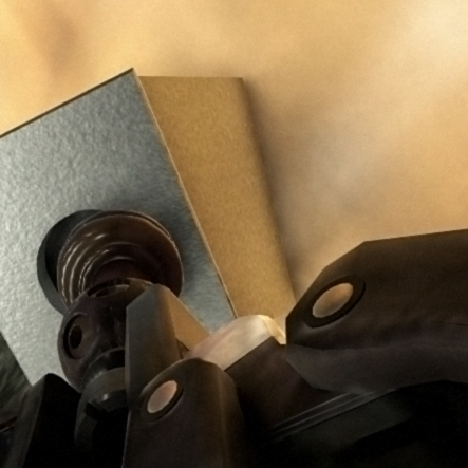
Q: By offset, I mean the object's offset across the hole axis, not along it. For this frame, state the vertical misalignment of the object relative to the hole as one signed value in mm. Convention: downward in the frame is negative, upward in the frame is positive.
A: +2.2 mm

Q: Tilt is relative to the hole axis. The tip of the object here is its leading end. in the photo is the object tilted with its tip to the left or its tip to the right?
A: left

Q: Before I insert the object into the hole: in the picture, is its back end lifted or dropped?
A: Dropped

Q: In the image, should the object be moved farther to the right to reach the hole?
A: No

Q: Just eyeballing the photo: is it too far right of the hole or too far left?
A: It's too far right.

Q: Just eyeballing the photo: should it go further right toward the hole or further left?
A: It should go further left.
